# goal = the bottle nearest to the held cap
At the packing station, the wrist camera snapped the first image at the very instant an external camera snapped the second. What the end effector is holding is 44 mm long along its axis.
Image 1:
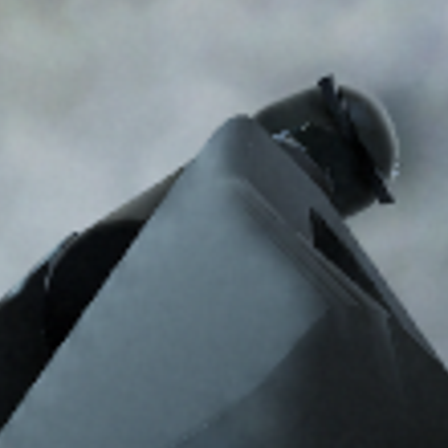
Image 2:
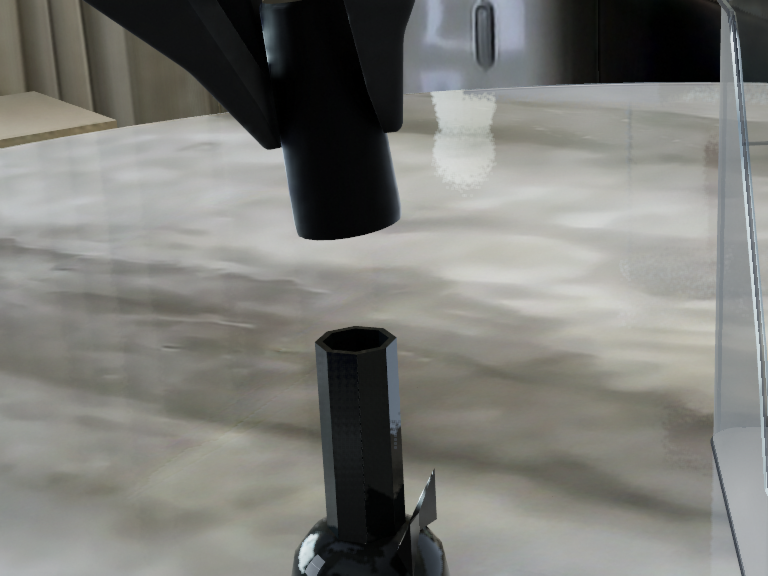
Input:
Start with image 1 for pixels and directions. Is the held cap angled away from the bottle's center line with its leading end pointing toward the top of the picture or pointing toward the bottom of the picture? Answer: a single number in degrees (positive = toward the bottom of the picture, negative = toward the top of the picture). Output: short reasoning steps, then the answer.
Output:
Leading end at [257, 214]
10 mm back along its center line: [237, 232]
If it were straight, that would be at [244, 226]
The difference has a component of 5.9 px toward the bottom of the picture
At about 8.39 px/mm, that's 5.9 / 8.39 = 0.7 mm
Its back end leans asin(0.7 / 10) = 4° that way, so its leading end points toward the top of the picture
=> -4
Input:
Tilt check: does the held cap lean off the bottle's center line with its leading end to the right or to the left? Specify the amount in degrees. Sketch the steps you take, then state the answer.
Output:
Leading end at [257, 214]
10 mm back along its center line: [237, 232]
If it were straight, that would be at [244, 226]
The difference has a component of 7.2 px to the left
At about 8.39 px/mm, that's 7.2 / 8.39 = 0.9 mm
Its back end leans asin(0.9 / 10) = 5° that way, so its leading end points to the right
=> 5 degrees right
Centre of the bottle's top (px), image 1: [281, 192]
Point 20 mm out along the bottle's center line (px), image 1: [261, 212]
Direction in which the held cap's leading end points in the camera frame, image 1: [0.24, -0.21, 0.95]
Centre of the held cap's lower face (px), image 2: [349, 223]
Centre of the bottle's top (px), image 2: [355, 339]
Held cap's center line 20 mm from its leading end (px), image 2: [330, 121]
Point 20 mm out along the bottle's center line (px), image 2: [349, 241]
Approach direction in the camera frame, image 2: [0.05, 0.95, 0.31]
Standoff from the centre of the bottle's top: 23.6 mm
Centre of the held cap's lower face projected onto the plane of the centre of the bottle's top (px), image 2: [356, 339]
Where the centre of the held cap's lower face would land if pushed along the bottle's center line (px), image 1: [281, 191]
